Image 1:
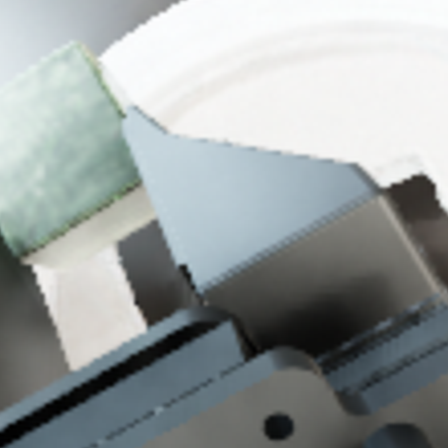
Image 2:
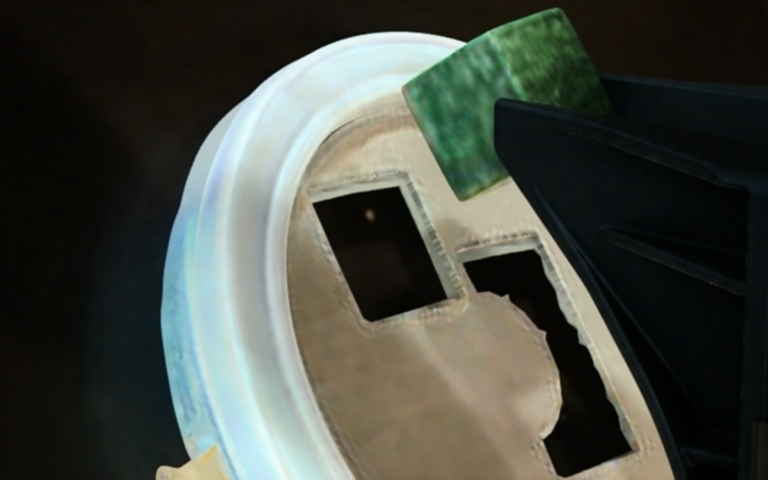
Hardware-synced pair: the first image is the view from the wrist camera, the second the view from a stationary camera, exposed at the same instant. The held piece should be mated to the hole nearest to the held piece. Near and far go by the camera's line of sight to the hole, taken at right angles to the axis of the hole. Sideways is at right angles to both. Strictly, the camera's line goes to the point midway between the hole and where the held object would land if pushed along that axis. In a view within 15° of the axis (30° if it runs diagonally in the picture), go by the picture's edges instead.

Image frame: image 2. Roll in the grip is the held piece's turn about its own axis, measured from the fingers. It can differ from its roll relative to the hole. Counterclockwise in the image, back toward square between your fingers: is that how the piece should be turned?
No

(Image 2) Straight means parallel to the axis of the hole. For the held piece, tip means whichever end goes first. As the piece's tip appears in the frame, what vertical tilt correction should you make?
Tip tilted down

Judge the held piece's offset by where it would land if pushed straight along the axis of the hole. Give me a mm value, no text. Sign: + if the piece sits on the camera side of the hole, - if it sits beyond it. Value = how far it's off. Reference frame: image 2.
5

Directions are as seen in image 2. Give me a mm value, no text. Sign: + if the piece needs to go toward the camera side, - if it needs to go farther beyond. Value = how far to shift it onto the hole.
-5

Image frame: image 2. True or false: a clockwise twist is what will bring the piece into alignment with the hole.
True

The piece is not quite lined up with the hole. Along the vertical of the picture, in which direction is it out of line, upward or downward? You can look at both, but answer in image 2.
Upward
